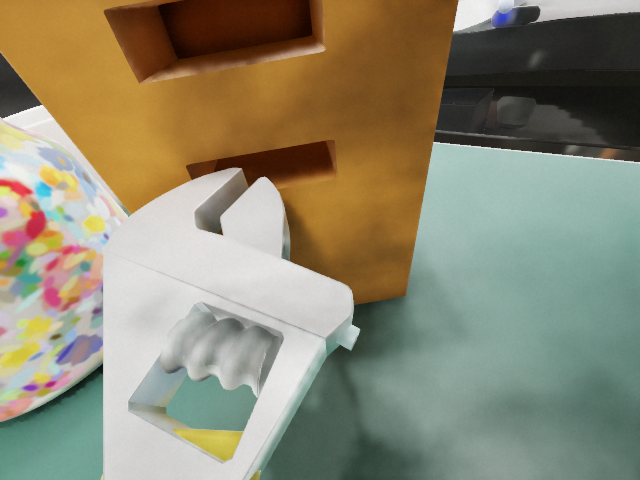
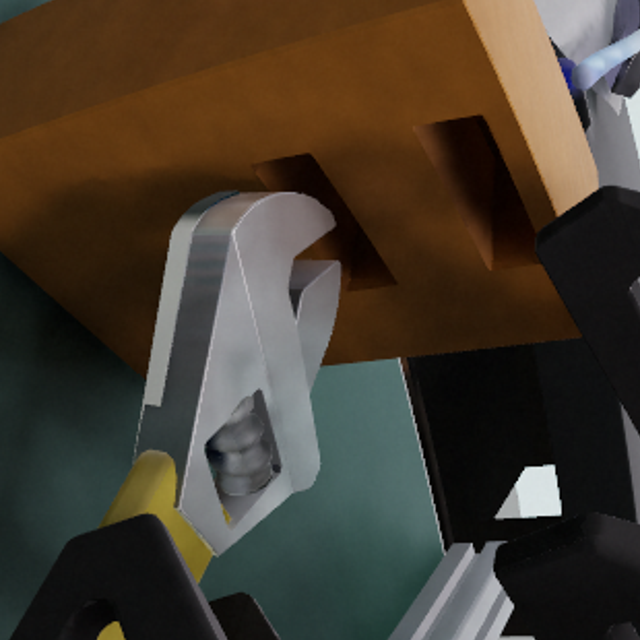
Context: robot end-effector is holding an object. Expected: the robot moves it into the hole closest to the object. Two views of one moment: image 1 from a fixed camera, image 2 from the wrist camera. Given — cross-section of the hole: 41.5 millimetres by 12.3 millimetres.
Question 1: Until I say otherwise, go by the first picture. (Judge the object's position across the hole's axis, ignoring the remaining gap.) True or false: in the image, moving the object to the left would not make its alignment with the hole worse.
False
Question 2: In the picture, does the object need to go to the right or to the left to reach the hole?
It needs to go to the right.
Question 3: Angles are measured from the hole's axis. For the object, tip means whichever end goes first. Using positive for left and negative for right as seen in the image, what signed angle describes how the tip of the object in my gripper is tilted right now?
-5°
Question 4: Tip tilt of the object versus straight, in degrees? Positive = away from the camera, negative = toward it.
-12°
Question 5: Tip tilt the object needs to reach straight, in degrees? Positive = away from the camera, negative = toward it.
+12°
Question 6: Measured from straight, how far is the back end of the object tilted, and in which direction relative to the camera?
12°, away from the camera
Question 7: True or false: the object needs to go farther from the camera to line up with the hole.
False
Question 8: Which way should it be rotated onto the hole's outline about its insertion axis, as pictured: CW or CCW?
CCW
